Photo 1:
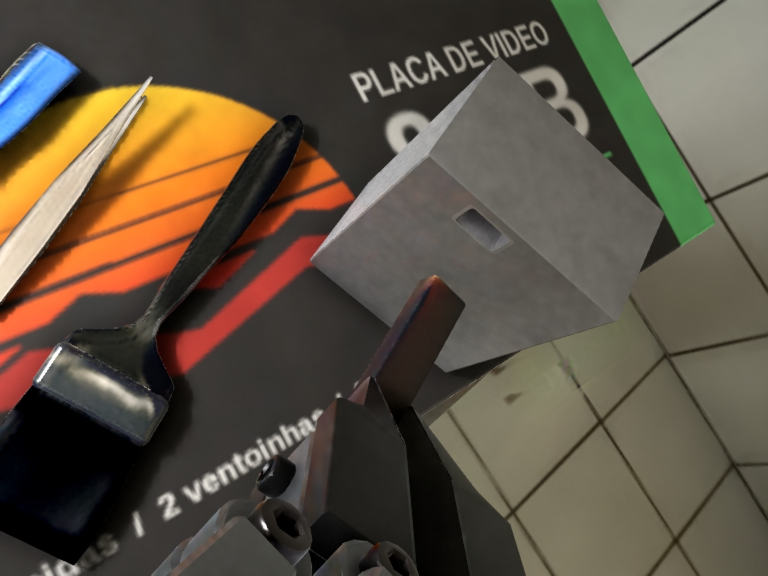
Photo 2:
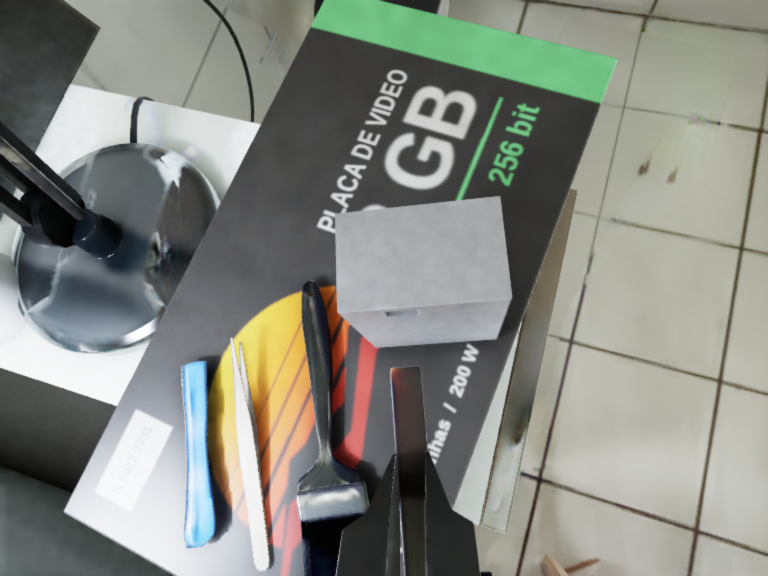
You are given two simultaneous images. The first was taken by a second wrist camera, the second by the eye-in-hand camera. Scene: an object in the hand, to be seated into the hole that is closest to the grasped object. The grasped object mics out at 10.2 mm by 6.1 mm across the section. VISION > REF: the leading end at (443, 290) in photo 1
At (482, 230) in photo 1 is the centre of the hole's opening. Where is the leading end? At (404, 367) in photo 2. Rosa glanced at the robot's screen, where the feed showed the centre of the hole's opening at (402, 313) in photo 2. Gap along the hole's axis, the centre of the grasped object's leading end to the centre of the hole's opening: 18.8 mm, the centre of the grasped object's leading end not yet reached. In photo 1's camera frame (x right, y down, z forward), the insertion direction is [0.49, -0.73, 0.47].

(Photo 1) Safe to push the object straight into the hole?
Not yet. Roll the object 9° anticlockwise, as seen from its back end. Then push it straight in.
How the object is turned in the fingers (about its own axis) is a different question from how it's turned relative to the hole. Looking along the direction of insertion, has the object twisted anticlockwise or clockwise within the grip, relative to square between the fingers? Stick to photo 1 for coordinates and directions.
clockwise
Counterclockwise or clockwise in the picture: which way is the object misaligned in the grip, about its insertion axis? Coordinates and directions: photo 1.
clockwise
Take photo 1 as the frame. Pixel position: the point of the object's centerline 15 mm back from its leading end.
(412, 345)
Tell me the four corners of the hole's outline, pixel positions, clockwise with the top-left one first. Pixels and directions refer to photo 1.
(454, 219), (472, 207), (511, 241), (491, 252)
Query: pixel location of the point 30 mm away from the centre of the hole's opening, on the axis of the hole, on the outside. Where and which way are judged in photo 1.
(421, 330)
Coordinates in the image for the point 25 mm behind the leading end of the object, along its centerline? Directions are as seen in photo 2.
(411, 445)
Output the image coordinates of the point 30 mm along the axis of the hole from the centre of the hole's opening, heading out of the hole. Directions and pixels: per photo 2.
(407, 401)
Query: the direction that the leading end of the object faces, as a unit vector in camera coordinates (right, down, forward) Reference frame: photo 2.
[-0.07, -0.96, 0.28]
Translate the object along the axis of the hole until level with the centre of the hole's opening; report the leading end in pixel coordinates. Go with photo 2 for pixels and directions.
(401, 313)
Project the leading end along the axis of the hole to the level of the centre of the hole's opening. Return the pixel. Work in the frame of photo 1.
(480, 230)
